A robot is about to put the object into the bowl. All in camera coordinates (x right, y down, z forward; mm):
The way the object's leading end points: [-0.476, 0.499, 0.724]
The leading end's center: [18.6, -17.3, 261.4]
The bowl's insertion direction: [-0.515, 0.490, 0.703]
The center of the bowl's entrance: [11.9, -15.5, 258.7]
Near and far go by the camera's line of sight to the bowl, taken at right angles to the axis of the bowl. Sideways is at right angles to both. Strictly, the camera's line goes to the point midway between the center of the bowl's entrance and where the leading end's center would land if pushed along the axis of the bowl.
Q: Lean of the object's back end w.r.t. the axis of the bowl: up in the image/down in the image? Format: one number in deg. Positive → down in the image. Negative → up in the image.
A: -2
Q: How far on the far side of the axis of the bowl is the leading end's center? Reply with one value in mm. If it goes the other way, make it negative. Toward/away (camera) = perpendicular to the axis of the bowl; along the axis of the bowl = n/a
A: 6
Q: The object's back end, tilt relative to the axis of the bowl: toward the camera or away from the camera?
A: toward
